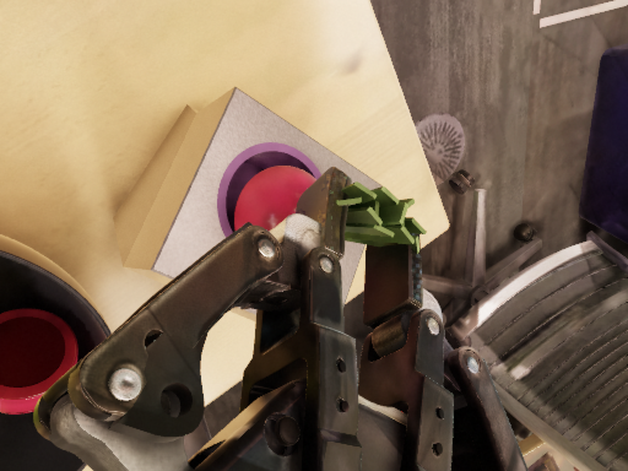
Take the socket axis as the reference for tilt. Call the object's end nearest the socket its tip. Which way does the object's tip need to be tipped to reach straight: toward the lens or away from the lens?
Toward the lens, by 2°.
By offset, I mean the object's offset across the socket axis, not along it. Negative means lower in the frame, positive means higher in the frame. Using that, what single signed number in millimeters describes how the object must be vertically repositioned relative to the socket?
+7 mm
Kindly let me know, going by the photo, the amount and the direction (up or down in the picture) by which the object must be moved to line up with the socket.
Up, 7 mm
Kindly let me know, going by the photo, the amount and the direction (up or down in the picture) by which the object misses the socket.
Down, 7 mm
